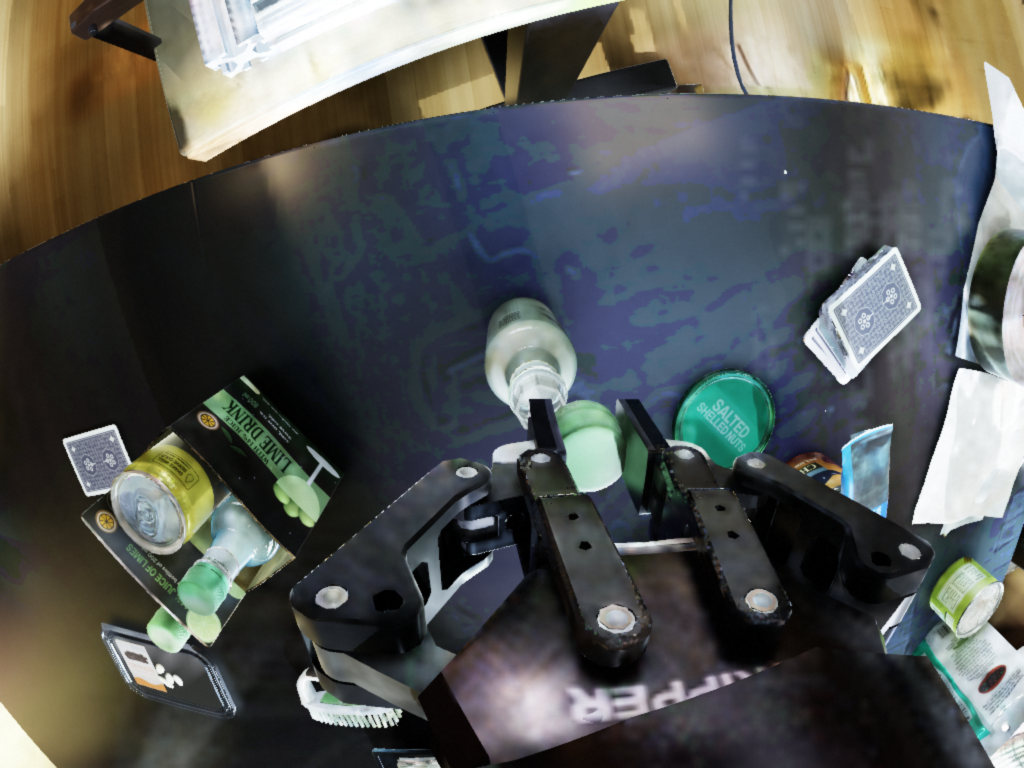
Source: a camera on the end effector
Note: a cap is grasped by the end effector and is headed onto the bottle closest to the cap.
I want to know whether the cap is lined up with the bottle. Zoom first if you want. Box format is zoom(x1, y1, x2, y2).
zoom(470, 350, 670, 550)
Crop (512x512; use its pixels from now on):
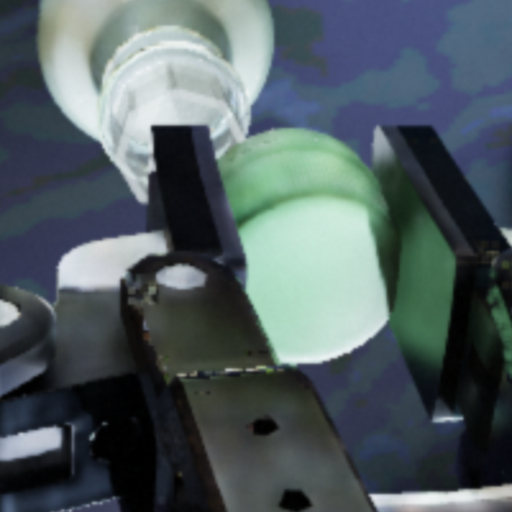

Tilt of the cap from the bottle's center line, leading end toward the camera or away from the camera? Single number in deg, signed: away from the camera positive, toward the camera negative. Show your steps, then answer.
If it were straight, the cap would be seen about 24° from end-on
It's seen about 29° from end-on
Its tail end leans 29 - 24 = 5° away from the camera, so its leading end points toward the camera
=> -5

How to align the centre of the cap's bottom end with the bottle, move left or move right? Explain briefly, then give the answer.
Leading end at (285, 213), bottle at (181, 152)
Gap along the axis ≈ 30.1 mm
Pushed straight on, it lands at (256, 139)
Its miss has a component of 74.7 px right
Scale that way ≈ 6.47 px/mm
Offset = 74.7 / 6.47 = 11.5 mm
=> Left
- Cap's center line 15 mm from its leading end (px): (303, 268)
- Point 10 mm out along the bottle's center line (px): (187, 175)
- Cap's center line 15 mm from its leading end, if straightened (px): (302, 259)
